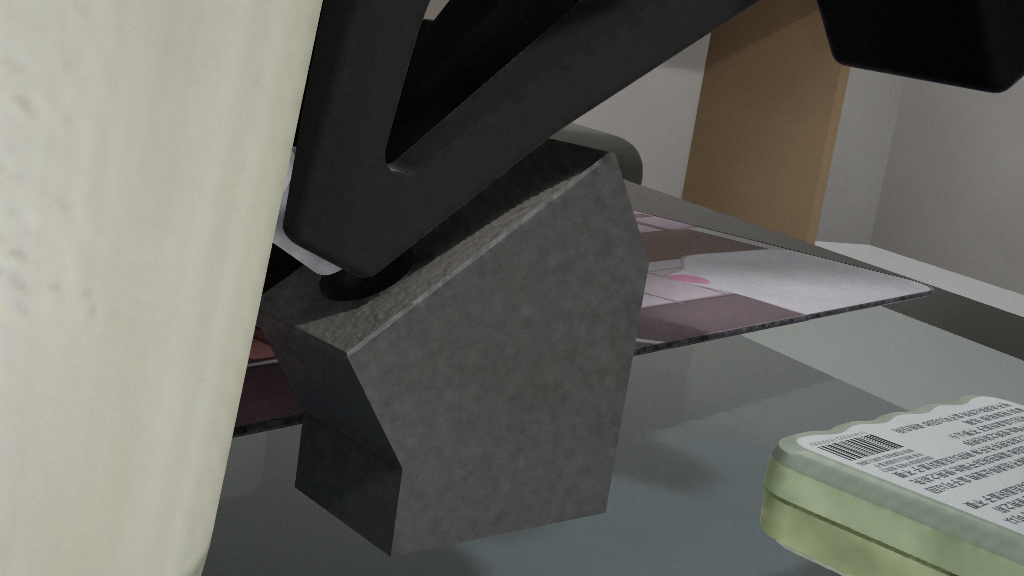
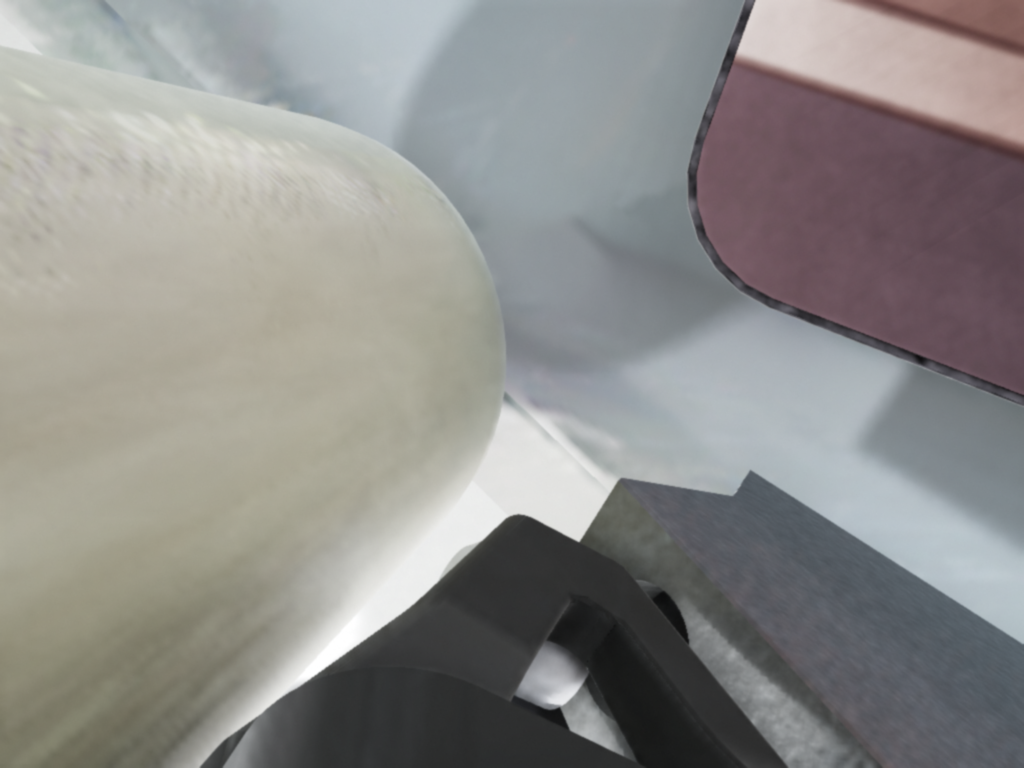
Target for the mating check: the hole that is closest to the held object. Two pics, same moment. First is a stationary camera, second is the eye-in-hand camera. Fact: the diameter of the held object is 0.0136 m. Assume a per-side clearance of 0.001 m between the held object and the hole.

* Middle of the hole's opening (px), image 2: (633, 652)

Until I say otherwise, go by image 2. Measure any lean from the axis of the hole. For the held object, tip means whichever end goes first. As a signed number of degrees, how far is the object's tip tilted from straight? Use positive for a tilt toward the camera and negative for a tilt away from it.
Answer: +19°

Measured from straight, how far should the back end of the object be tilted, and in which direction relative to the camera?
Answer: 19°, toward the camera
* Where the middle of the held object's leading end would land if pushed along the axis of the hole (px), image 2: (619, 648)
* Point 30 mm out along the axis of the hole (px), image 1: (285, 91)
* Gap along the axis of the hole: 8 mm

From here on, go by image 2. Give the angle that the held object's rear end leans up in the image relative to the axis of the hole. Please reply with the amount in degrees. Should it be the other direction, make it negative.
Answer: 19
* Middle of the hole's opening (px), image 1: (367, 269)
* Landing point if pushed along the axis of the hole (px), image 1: (362, 277)

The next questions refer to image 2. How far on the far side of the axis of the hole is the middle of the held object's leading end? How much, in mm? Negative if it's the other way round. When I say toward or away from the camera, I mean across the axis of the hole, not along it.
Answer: 2
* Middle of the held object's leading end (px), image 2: (569, 646)
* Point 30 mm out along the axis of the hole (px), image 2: (415, 646)
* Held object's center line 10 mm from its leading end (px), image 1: (290, 198)
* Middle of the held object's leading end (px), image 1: (342, 234)
